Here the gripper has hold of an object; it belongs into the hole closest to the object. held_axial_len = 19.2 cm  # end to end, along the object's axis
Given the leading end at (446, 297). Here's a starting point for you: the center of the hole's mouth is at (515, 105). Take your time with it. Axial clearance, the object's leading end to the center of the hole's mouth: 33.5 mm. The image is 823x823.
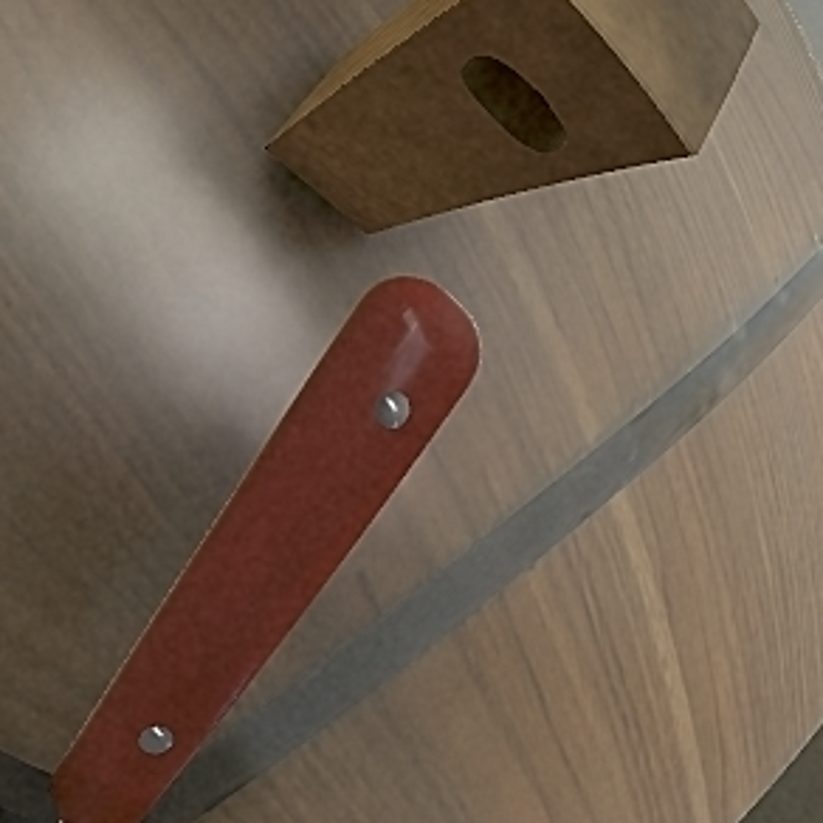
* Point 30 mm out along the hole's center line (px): (410, 249)
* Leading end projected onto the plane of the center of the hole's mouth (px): (561, 127)

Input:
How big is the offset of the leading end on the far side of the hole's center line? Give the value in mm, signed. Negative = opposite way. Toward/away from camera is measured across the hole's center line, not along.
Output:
-1.9

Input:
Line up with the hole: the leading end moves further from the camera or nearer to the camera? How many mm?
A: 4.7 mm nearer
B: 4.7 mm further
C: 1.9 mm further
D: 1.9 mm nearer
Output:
C

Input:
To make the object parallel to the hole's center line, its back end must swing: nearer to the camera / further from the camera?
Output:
Nearer

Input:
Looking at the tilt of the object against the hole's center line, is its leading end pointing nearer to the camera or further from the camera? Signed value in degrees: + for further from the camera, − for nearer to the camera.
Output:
-4
